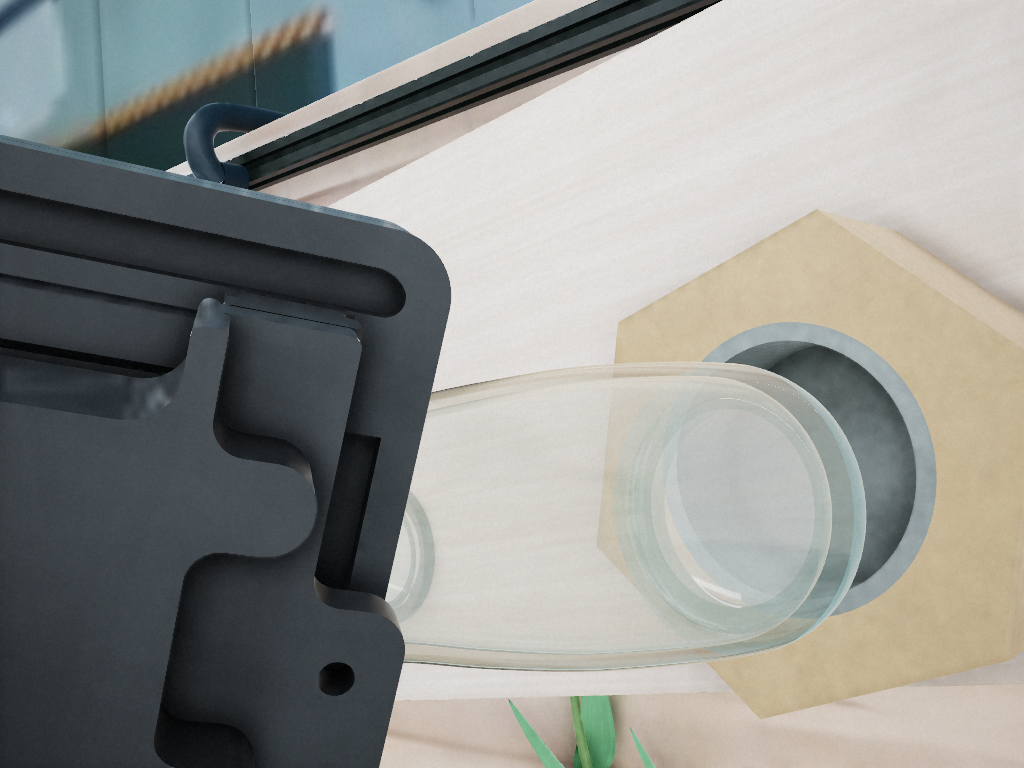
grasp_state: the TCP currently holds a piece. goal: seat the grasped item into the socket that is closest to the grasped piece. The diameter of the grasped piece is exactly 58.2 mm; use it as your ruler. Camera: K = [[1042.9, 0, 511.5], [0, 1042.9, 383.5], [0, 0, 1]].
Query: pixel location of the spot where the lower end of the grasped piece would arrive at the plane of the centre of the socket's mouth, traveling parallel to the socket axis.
(804, 495)
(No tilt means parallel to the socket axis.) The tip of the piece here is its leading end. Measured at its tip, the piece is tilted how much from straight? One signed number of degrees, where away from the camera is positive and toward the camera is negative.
-6°
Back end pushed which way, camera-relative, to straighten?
Toward the camera.
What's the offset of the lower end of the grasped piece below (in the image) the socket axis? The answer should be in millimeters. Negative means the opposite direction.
6.3
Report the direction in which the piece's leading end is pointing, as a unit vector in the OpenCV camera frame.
[0.74, 0.04, 0.68]
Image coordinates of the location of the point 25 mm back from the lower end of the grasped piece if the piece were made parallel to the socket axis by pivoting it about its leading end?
(680, 518)
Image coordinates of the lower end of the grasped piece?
(745, 506)
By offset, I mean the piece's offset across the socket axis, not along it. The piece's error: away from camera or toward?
Toward the camera.
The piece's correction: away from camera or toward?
Away from the camera.
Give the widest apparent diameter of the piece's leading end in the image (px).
272 px
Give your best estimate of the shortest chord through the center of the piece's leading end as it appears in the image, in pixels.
226 px
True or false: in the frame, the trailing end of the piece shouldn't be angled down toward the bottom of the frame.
False
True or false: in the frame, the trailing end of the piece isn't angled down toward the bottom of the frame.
True
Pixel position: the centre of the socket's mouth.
(786, 469)
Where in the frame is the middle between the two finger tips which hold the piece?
(248, 489)
